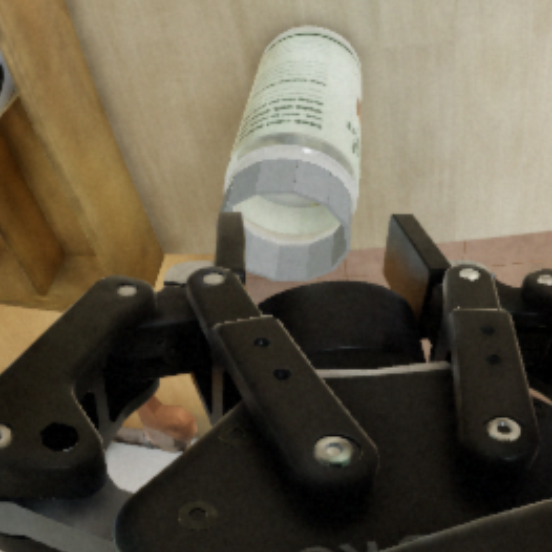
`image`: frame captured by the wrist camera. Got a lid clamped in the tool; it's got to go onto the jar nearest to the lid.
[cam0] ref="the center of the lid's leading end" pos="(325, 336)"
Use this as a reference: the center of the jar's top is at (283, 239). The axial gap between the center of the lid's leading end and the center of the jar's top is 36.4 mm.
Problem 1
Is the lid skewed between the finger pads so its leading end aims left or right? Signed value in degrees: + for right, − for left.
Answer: 0.0
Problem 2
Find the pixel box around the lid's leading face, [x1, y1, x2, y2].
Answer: [233, 279, 414, 381]
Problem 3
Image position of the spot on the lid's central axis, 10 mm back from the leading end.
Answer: (329, 367)
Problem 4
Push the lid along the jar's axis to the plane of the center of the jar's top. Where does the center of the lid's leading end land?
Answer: (332, 239)
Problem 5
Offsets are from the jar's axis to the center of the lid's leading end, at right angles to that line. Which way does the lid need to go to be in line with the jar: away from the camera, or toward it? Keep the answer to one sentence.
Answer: It needs to go away from the camera.
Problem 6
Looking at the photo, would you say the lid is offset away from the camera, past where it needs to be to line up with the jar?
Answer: No
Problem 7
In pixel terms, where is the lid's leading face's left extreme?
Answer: (232, 339)
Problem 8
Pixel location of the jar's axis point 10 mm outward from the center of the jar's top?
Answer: (279, 263)
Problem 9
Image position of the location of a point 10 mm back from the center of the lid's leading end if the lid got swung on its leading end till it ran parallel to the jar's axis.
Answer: (322, 368)
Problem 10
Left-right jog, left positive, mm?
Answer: 15 mm
